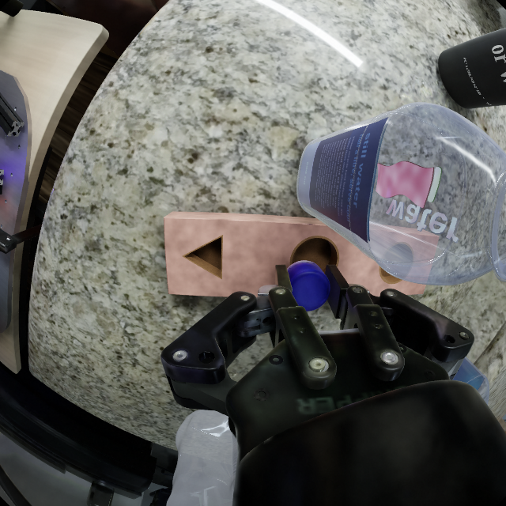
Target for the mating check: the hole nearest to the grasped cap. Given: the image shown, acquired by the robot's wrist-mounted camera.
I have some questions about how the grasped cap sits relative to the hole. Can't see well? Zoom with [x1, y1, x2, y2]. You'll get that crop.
[220, 210, 350, 340]
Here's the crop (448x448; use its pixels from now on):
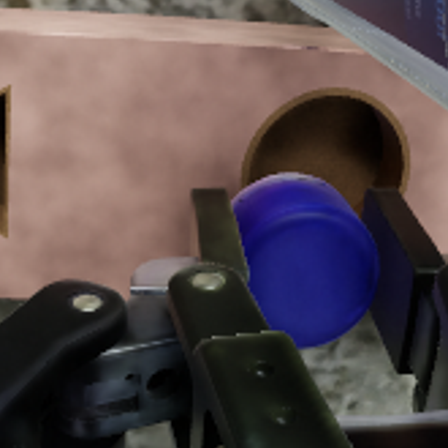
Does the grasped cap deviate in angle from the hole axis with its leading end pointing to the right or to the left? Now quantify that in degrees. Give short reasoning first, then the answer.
Leading end at (286, 243)
20 mm back along its center line: (306, 280)
If it were straight, that would be at (312, 288)
The difference has a component of 7.1 px to the left
At about 5.03 px/mm, that's 7.1 / 5.03 = 1.4 mm
Its rear end leans asin(1.4 / 20) = 4° that way, so its leading end points to the right
So: right, 4 deg
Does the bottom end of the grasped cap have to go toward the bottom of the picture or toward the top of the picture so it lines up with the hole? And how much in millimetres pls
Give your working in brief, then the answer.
Leading end at (286, 243), hole at (328, 175)
Gap along the axis ≈ 9.5 mm
Pushed straight in, it lands at (275, 224)
Its miss has a component of 47.4 px toward the bottom of the picture
Scale that way ≈ 4.23 px/mm
Offset = 47.4 / 4.23 = 11.2 mm
So: up, 11.2 mm
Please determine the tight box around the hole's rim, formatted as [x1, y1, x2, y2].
[248, 95, 403, 250]
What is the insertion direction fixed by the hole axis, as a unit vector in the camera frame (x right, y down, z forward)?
[-0.07, -0.33, 0.94]
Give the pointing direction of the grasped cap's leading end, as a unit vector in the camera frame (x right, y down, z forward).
[0.01, -0.25, 0.97]
